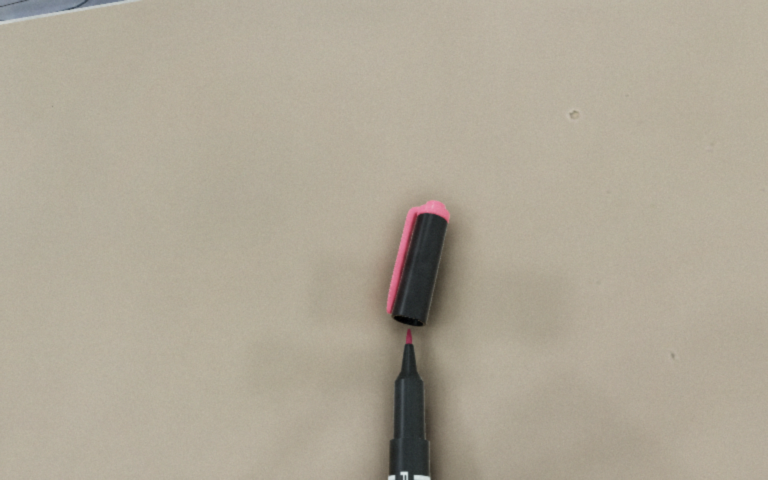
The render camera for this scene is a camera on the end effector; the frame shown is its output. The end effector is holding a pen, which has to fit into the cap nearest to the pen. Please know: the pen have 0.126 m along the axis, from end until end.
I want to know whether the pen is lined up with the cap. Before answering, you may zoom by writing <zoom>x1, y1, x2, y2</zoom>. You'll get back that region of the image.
<zoom>320, 300, 460, 440</zoom>
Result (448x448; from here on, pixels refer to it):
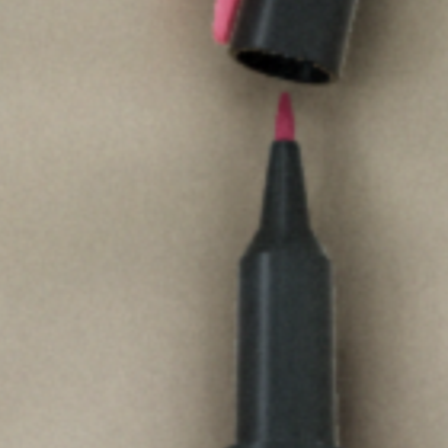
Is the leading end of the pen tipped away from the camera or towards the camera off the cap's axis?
Away
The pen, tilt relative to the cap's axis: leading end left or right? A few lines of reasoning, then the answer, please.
Leading end at (285, 91)
20 mm back along its center line: (285, 313)
If it were straight, that would be at (233, 312)
The difference has a component of 50.5 px right
At about 11.66 px/mm, that's 50.5 / 11.66 = 4.3 mm
Its back end leans asin(4.3 / 20) = 12° that way, so its leading end points left
Answer: Left
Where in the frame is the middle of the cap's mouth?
(283, 67)
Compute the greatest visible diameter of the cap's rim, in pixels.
96 px
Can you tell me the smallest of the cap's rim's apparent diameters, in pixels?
22 px
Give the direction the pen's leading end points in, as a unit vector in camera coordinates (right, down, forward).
[0.03, -0.85, 0.52]
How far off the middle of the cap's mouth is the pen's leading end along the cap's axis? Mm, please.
1.7 mm
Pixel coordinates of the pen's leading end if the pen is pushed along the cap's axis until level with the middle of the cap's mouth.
(289, 74)
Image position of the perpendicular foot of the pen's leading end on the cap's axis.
(278, 85)
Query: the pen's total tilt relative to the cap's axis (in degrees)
16°
